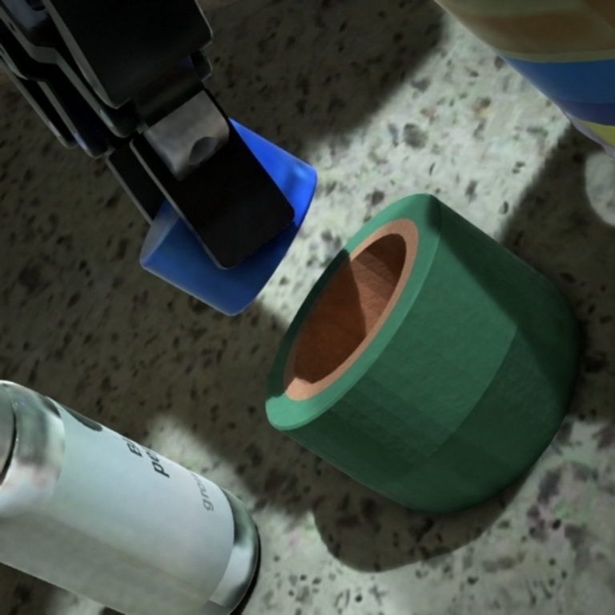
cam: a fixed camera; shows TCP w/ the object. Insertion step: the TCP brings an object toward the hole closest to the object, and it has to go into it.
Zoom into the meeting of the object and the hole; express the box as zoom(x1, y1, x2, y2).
zoom(140, 90, 510, 460)
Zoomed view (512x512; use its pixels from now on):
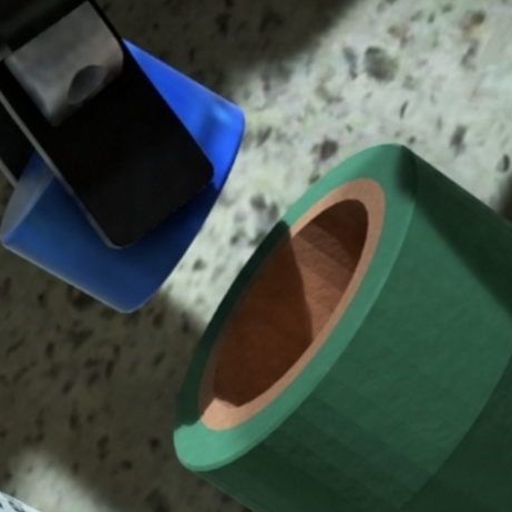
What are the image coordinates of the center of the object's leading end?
(186, 213)
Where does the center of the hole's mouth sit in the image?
(289, 302)
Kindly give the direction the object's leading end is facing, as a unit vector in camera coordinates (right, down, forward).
[0.85, 0.48, 0.23]
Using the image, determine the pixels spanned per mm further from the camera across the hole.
1.9
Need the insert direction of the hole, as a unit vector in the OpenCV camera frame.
[0.79, 0.53, 0.31]
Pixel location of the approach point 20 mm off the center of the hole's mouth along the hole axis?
(198, 240)
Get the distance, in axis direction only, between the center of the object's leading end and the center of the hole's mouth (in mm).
20.0
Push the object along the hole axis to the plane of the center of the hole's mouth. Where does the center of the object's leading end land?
(273, 273)
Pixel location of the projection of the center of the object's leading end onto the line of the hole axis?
(198, 240)
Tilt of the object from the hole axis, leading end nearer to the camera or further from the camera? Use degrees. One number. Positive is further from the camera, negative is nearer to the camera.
-4.6
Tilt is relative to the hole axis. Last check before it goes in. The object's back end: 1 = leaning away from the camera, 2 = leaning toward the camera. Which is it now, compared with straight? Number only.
1
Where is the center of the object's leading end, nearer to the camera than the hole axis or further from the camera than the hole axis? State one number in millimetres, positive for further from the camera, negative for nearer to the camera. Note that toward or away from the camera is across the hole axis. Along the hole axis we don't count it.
16.0
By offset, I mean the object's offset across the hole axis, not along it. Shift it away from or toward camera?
Toward
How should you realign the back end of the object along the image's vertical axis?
Tilt it up
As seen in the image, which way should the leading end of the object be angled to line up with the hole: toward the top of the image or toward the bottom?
bottom
